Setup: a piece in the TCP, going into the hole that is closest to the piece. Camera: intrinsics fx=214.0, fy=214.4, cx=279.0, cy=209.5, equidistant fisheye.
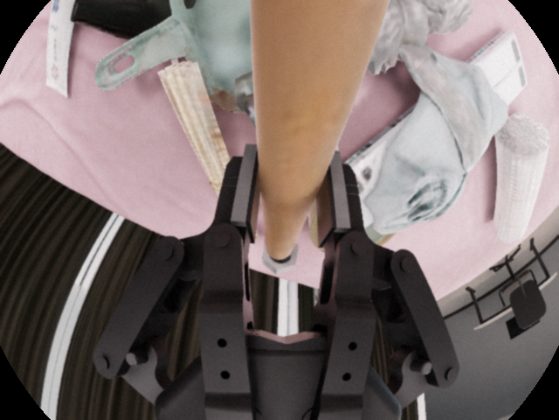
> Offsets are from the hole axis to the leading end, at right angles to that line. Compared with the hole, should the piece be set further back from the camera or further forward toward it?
Further back
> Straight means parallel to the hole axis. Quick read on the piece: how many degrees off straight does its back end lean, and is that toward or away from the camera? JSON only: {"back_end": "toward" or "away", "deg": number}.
{"back_end": "toward", "deg": 3}
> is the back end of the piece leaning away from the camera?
no
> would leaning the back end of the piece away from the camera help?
yes
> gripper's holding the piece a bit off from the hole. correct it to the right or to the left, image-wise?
to the right
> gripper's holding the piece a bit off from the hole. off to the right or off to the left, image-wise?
to the left
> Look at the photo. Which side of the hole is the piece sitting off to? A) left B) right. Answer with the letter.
A
